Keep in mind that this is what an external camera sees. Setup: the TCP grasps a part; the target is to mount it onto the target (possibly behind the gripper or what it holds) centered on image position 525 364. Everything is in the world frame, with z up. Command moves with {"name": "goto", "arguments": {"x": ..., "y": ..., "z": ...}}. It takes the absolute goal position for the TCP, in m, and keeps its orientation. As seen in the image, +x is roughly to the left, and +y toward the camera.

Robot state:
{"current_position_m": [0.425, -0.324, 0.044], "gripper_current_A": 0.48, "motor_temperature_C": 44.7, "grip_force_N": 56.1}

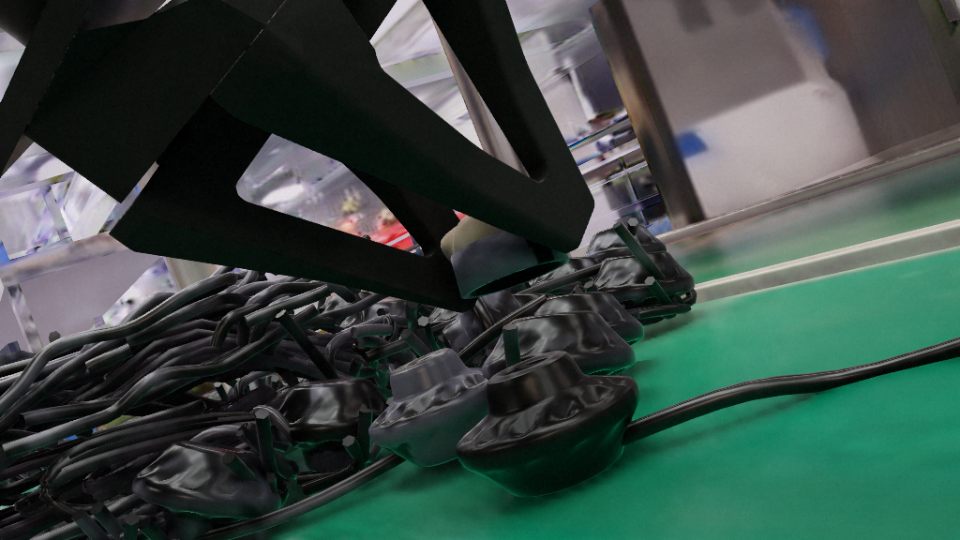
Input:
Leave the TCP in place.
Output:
{"name": "goto", "arguments": {"x": 0.425, "y": -0.324, "z": 0.044}}
